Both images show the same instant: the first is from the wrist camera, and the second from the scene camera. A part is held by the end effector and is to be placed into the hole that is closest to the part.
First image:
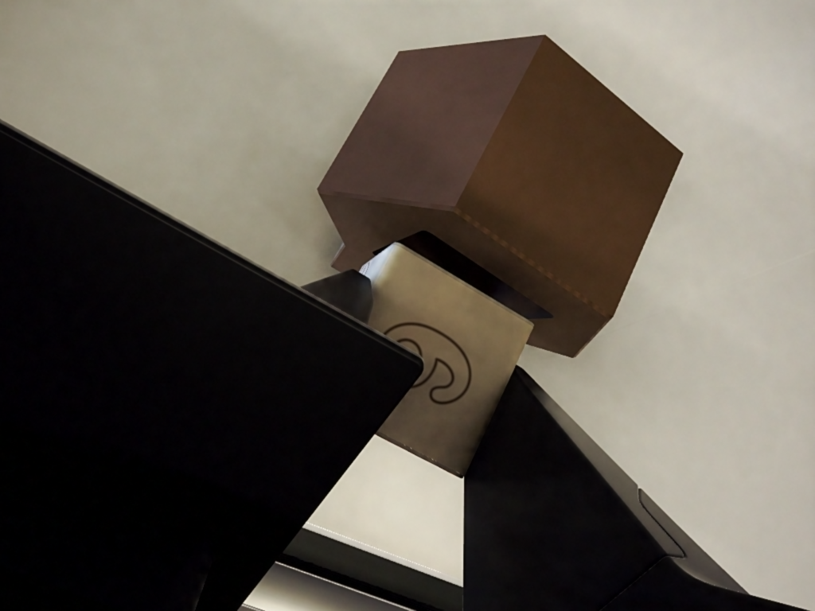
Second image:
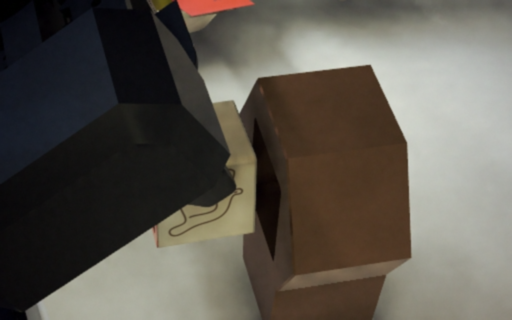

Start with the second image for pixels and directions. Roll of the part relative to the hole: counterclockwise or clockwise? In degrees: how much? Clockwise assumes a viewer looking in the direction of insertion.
Counterclockwise, 6°
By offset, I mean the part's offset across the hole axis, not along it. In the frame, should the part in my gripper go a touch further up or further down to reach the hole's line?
down
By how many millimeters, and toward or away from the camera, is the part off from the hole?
1.9 mm toward the camera.
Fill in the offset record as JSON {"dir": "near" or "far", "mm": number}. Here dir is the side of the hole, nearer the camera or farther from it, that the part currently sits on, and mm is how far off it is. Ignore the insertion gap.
{"dir": "near", "mm": 1.9}
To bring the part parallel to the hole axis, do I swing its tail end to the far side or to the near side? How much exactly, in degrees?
0°
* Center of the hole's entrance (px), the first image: (455, 282)
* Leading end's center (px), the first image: (440, 292)
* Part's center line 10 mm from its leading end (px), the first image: (418, 336)
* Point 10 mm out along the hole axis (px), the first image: (435, 323)
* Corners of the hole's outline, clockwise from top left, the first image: (370, 252), (425, 229), (557, 317), (478, 320)
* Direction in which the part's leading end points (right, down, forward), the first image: [0.45, -0.87, 0.20]
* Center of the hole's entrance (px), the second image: (264, 189)
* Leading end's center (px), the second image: (244, 165)
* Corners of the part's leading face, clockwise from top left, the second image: (233, 98), (257, 157), (255, 234), (232, 173)
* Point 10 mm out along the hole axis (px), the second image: (232, 193)
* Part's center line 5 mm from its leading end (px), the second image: (228, 168)
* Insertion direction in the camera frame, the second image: [0.97, -0.13, 0.21]
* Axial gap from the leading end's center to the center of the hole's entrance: 5.7 mm
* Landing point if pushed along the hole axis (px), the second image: (262, 163)
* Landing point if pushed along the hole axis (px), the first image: (453, 268)
